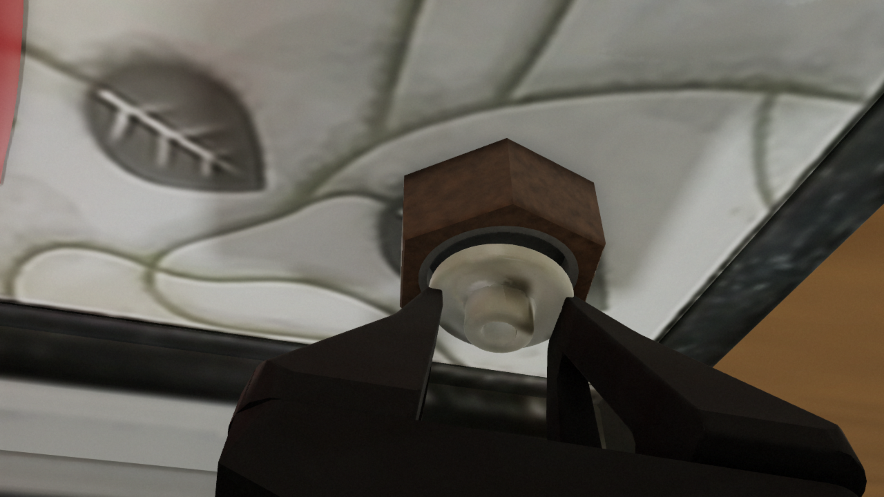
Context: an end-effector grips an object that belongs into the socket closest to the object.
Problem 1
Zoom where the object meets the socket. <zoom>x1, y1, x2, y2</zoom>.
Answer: <zoom>380, 120, 630, 370</zoom>
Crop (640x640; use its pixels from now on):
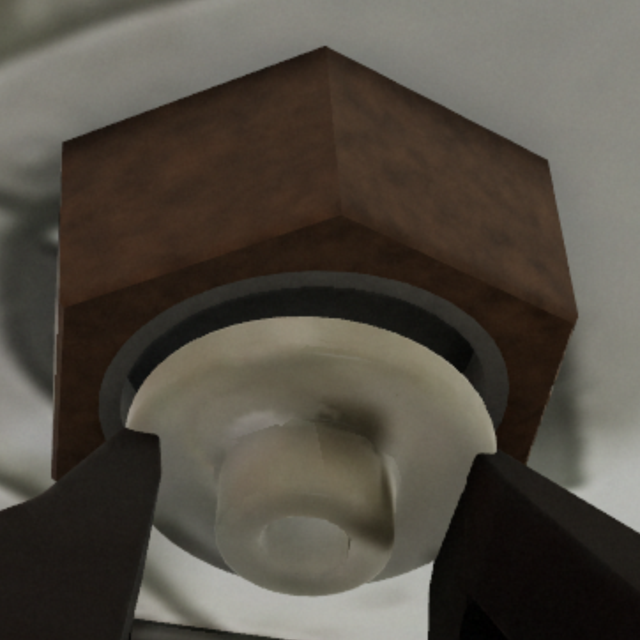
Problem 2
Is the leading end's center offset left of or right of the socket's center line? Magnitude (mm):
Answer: right, 0.4 mm
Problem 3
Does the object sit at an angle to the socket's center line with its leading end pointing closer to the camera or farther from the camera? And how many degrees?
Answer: farther, 5°
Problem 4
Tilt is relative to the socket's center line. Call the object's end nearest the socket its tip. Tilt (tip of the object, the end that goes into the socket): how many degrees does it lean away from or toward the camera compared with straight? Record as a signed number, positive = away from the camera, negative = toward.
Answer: 5°
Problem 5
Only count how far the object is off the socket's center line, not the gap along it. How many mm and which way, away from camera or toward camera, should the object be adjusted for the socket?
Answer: 4.5 mm away from the camera.
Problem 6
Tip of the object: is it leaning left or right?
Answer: Right.
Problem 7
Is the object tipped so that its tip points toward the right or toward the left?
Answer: Its tip points toward the right.
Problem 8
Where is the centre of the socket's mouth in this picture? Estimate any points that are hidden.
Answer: x=302, y=406
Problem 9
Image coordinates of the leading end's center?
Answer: x=309, y=438
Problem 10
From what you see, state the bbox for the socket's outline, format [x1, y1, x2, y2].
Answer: [121, 287, 486, 510]
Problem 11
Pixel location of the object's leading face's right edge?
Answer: x=496, y=439
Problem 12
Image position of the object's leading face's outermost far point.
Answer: x=317, y=553
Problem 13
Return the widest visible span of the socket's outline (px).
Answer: 365 px
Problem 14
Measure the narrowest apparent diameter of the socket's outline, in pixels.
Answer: 222 px
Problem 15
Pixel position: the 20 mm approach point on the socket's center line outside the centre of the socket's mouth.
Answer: x=318, y=606
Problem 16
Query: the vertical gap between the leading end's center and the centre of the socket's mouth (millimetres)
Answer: 6.8 mm
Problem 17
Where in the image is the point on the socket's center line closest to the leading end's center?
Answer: x=307, y=471
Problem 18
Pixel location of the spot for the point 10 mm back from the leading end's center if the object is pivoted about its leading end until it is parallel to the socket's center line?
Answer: x=317, y=541
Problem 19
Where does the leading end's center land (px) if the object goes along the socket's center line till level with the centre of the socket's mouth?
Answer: x=304, y=373
